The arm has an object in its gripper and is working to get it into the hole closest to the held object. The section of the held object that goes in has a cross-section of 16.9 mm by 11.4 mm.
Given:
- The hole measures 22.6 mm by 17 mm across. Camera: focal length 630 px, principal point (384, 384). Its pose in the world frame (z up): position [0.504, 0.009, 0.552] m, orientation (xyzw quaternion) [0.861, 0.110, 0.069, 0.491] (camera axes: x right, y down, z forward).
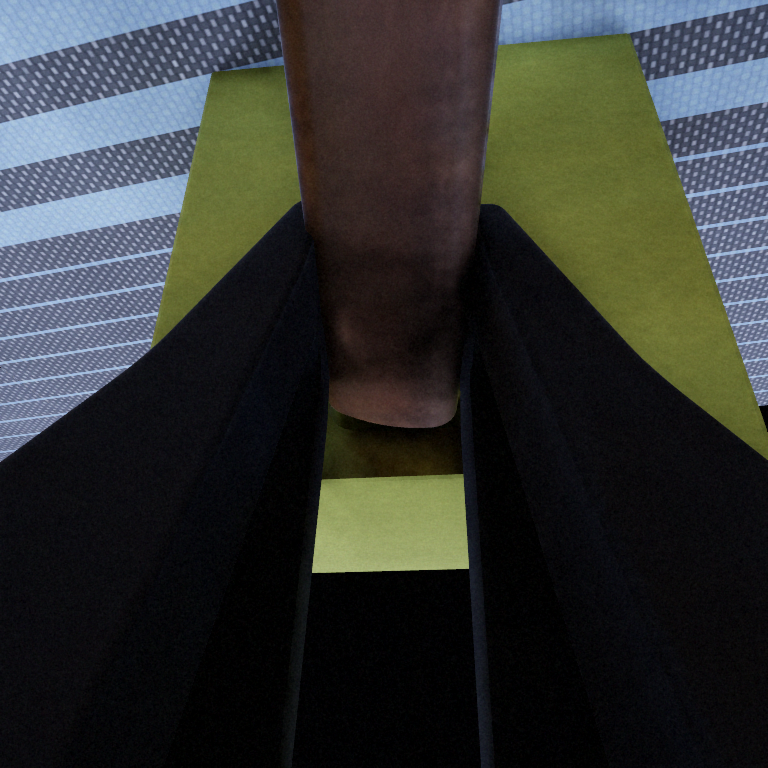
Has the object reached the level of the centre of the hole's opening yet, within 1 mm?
Yes
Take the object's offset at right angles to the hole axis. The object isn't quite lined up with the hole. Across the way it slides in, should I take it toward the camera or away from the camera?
away
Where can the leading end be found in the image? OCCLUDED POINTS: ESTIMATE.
(393, 397)
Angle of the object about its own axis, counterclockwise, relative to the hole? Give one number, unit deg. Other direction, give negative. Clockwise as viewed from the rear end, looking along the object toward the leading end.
-11.0
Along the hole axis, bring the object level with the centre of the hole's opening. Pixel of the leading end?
(393, 399)
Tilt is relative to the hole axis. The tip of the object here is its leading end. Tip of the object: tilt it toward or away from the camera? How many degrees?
Away, 5.1°
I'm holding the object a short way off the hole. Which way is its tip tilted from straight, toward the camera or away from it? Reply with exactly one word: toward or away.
toward
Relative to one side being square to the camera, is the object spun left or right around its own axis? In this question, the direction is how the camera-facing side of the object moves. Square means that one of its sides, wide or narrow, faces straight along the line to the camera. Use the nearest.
Left
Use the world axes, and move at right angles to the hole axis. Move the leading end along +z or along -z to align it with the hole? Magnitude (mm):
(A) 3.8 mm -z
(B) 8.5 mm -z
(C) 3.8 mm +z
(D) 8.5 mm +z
A
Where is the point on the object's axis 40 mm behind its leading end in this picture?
(390, 125)
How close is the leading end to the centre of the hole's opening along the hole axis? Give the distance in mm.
0.8 mm
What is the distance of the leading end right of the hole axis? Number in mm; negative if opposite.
-2.8
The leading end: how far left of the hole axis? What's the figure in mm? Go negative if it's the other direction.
2.8
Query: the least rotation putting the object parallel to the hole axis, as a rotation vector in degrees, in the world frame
[5, 2, 5]
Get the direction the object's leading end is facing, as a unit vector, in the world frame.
[0.27, -0.96, 0.10]
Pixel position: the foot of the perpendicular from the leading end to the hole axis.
(409, 371)
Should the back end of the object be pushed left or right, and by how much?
Left, 5.1°
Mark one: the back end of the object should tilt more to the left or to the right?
left
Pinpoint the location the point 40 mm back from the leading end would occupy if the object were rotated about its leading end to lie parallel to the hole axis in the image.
(352, 156)
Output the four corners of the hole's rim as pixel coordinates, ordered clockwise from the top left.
(332, 329), (486, 320), (497, 425), (327, 433)
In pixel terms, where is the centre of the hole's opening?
(410, 375)
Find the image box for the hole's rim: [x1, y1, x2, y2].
[327, 320, 497, 433]
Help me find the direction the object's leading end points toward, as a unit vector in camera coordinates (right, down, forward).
[0.02, 0.59, 0.81]
